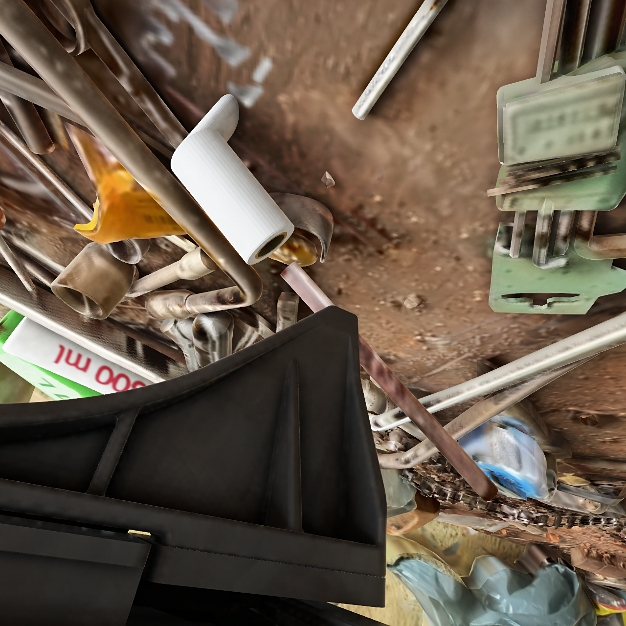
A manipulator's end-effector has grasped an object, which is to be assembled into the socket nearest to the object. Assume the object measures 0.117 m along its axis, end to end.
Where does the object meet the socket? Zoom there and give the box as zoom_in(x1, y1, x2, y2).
zoom_in(220, 220, 350, 350)
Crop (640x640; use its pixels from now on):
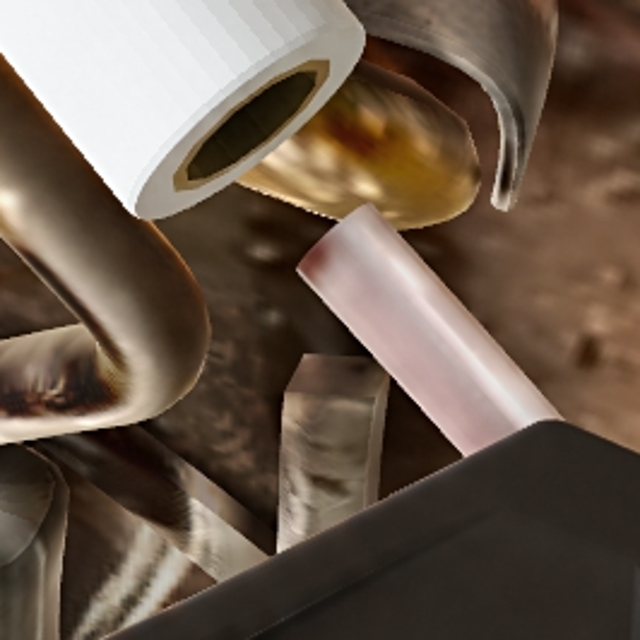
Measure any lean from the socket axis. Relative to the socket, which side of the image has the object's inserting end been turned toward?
Left
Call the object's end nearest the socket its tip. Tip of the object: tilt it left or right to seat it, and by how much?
Right by 3°
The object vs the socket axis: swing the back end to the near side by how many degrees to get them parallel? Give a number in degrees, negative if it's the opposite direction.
2
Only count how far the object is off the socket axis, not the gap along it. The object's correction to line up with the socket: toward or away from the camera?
Toward
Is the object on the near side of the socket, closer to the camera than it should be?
No
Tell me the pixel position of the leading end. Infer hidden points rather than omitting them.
(333, 236)
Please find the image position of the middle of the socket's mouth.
(251, 126)
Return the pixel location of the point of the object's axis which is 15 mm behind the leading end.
(460, 378)
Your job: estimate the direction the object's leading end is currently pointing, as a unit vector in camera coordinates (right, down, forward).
[-0.67, -0.74, 0.00]
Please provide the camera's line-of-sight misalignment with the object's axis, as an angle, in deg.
82°
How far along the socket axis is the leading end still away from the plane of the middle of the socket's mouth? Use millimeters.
10 mm
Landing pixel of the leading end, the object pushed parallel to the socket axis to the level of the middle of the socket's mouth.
(253, 137)
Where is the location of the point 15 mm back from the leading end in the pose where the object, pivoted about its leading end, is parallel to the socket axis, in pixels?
(452, 385)
